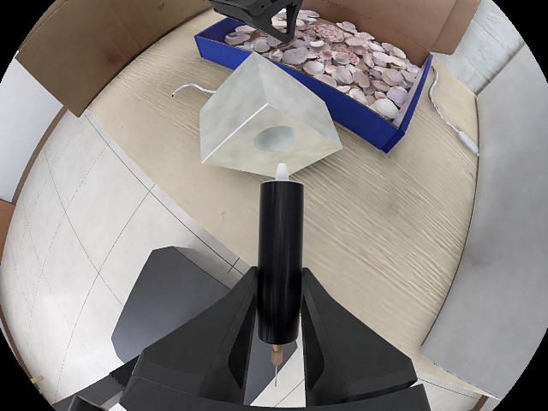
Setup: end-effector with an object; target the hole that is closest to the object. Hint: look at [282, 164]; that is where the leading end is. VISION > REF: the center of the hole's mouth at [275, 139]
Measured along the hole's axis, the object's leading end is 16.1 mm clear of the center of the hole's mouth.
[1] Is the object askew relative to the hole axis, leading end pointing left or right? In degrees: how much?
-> Right, 13 degrees

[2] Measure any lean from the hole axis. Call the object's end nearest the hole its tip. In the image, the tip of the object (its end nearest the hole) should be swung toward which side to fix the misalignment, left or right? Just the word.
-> left

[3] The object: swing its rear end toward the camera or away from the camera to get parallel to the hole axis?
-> Toward

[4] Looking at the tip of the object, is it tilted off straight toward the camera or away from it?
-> Toward
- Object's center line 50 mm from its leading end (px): [280, 257]
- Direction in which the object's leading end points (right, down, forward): [0.02, -1.00, 0.10]
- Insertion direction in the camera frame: [-0.19, -0.95, 0.24]
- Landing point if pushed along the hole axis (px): [276, 140]
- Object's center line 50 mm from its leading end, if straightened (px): [302, 256]
